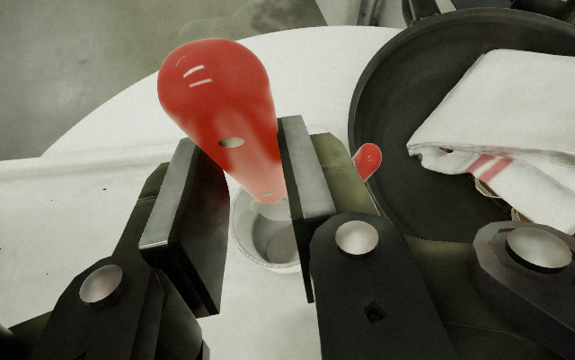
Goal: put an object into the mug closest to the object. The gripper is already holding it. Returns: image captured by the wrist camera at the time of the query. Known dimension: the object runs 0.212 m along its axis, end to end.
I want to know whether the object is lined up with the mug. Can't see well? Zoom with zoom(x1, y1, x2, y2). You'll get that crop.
zoom(160, 150, 370, 360)
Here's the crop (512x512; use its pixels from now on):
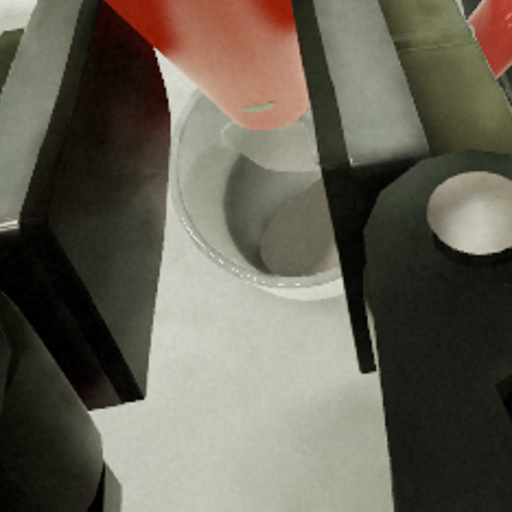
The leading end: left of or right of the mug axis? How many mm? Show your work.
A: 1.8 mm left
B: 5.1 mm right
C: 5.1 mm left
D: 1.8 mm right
Leading end at (305,169), mug at (290,158)
Gap along the axis ≈ 2.5 mm
Pushed straight in, it lands at (306,171)
Its miss has a component of 15.8 px right
Scale that way ≈ 3.07 px/mm
Offset = 15.8 / 3.07 = 5.1 mm
So: B
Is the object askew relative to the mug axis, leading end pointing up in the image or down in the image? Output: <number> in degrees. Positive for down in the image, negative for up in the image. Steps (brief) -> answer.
Leading end at (305,169)
50 mm back along its center line: (293,150)
If it were straight, that would be at (293,131)
The difference has a component of 18.5 px down in the image
At about 3.78 px/mm, that's 18.5 / 3.78 = 4.9 mm
Its top leans asin(4.9 / 50) = 6° that way, so its leading end points up in the image
So: -6
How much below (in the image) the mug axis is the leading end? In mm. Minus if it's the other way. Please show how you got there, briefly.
Leading end at (305,169), mug at (290,158)
Gap along the axis ≈ 2.5 mm
Pushed straight in, it lands at (306,171)
Its miss has a component of 12.9 px down in the image
Scale that way ≈ 3.04 px/mm
Offset = 12.9 / 3.04 = 4.2 mm
So: 4.2
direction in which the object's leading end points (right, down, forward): [0.06, 0.22, 0.97]
